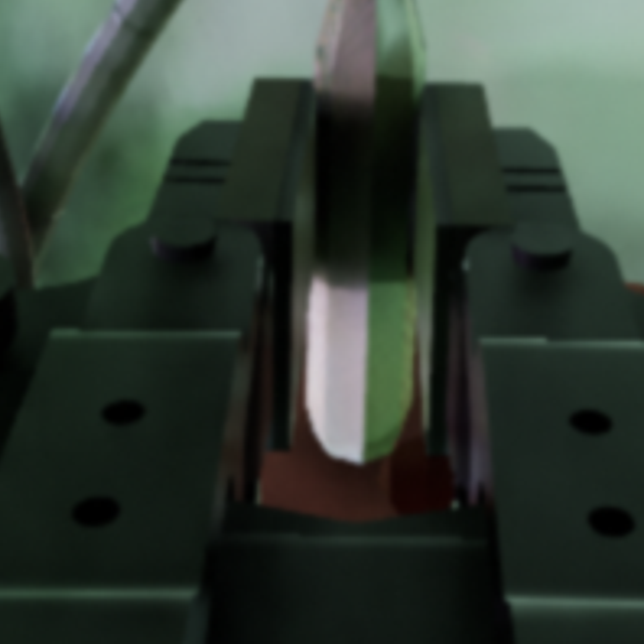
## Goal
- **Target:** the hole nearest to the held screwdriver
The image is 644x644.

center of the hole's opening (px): [434, 477]
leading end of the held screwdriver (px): [358, 430]
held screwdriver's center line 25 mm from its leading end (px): [362, 244]
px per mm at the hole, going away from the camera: 6.5
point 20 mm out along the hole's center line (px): [436, 334]
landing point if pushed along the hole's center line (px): [358, 451]
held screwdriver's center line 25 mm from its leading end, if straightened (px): [356, 249]
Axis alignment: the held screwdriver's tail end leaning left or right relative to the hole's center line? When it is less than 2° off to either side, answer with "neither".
neither
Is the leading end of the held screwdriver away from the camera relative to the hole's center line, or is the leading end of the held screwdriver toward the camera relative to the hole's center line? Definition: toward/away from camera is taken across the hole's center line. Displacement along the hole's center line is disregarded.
away
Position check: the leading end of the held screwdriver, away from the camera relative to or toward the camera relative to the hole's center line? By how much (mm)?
4 mm away
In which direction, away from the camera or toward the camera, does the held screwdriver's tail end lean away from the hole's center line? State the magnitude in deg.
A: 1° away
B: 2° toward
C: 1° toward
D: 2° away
D
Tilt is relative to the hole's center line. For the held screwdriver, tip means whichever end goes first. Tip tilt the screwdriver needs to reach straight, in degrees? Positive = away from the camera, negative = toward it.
+2°
